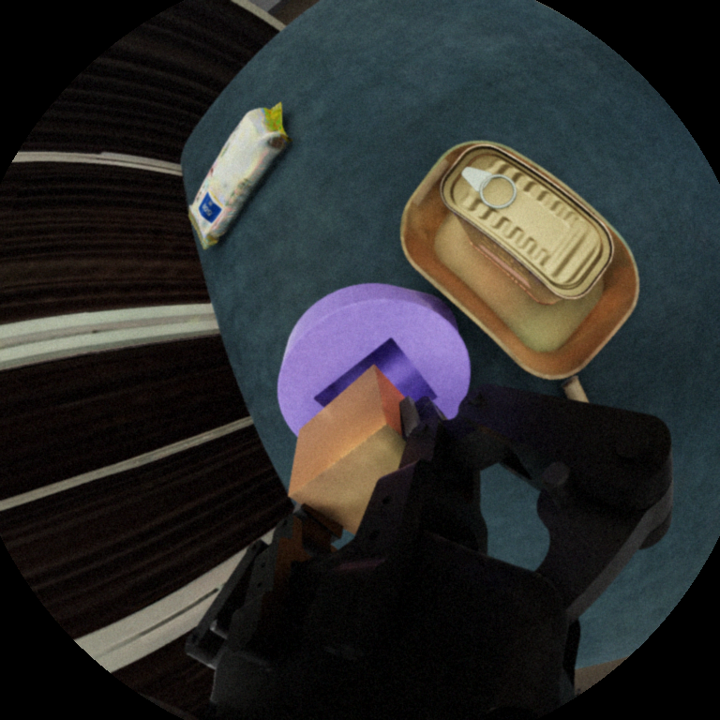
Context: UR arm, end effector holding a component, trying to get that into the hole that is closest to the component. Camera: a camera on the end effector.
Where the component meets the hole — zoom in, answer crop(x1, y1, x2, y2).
crop(180, 220, 480, 520)
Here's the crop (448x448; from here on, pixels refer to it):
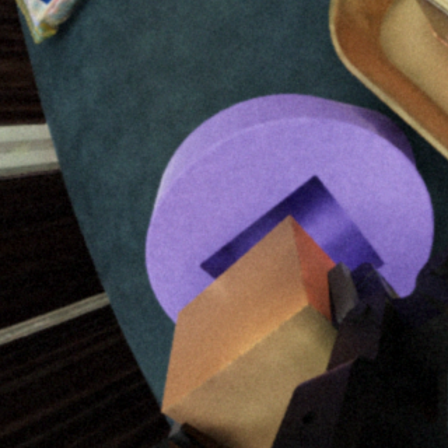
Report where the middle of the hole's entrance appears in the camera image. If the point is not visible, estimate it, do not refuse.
[297, 264]
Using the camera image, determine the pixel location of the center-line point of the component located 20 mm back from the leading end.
[286, 344]
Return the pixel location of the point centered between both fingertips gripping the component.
[285, 347]
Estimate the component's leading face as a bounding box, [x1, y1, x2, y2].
[176, 214, 377, 383]
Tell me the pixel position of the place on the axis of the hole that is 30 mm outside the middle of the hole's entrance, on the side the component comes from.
[312, 315]
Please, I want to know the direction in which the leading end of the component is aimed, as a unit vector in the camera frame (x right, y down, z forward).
[-0.08, -0.34, 0.94]
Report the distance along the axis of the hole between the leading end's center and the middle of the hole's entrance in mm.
22.8 mm
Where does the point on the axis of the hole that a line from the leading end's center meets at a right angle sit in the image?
[308, 302]
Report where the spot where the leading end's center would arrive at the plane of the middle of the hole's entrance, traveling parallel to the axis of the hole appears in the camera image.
[271, 271]
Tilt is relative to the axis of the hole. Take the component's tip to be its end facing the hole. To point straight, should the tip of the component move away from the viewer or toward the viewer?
toward
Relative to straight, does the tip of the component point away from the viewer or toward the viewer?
away
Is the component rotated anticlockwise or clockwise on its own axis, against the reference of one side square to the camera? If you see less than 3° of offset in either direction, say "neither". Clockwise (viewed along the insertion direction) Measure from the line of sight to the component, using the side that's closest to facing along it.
anticlockwise
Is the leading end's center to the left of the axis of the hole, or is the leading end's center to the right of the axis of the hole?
left
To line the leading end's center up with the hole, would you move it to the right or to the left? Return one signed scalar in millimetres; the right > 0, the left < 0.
10.5
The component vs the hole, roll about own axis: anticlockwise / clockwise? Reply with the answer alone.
anticlockwise
